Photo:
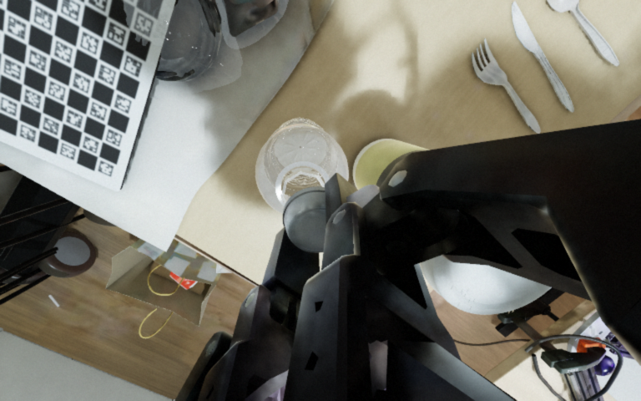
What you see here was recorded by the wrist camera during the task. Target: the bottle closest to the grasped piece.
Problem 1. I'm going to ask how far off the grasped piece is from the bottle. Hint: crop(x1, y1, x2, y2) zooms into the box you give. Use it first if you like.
crop(250, 150, 380, 280)
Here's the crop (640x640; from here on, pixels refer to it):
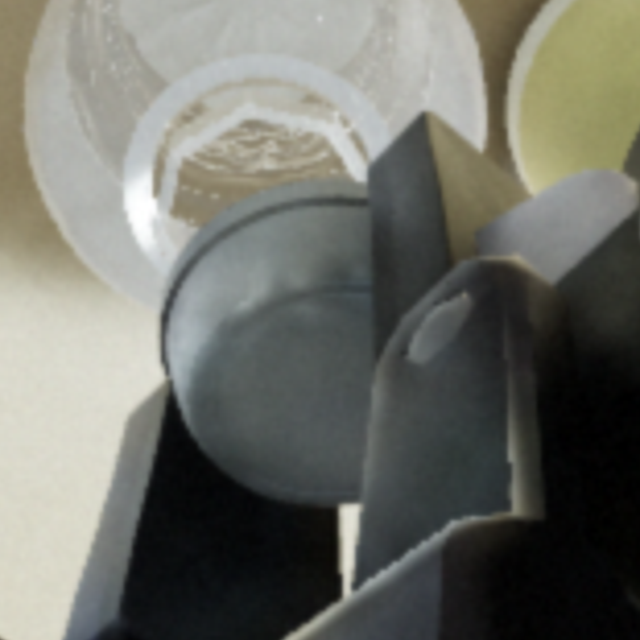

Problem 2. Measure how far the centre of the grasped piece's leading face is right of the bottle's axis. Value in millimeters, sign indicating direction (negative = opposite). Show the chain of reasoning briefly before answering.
Leading end at (323, 321), bottle at (266, 216)
Gap along the axis ≈ 21.1 mm
Pushed straight on, it lands at (310, 244)
Its miss has a component of 39.8 px right
Scale that way ≈ 9.36 px/mm
Offset = 39.8 / 9.36 = 4.3 mm
=> 4.3

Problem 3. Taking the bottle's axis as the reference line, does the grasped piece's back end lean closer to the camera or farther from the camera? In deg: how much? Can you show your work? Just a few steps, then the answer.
Leading end at (323, 321)
10 mm back along its center line: (335, 387)
If it were straight, that would be at (331, 367)
The difference has a component of 20.7 px farther from the camera
At about 10.71 px/mm, that's 20.7 / 10.71 = 1.9 mm
Its back end leans asin(1.9 / 10) = 11° that way, so its leading end points closer to the camera
=> Farther, 11°

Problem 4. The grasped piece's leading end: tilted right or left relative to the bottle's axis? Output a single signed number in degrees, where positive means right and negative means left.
-1

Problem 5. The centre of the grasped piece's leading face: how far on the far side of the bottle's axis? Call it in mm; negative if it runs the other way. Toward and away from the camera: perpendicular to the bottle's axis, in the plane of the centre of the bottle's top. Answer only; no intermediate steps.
3.7

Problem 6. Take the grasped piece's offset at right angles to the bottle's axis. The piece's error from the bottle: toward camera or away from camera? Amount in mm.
Away from camera, 3.7 mm.

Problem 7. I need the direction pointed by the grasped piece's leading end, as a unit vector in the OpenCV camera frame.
[-0.11, -0.51, 0.85]

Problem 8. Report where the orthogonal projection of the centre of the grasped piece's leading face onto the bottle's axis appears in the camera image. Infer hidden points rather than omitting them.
(272, 289)
